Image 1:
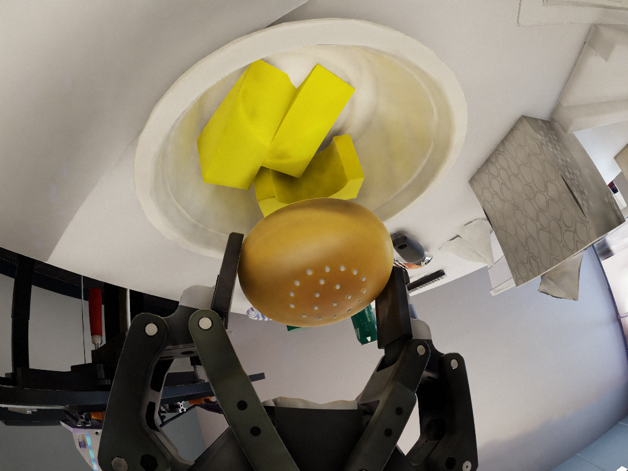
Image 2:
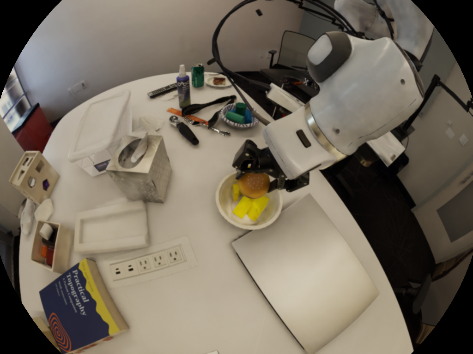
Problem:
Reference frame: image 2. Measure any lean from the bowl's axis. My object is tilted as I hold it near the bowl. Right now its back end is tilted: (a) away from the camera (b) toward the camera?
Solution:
b
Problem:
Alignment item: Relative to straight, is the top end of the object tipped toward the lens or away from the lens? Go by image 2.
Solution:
The top end is tipped 22.5° toward the lens.
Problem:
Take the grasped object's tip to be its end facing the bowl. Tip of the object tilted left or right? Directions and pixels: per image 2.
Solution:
Left
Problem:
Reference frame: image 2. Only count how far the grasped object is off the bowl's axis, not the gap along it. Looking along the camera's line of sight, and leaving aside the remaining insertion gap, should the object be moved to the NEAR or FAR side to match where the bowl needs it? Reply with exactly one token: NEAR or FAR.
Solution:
NEAR
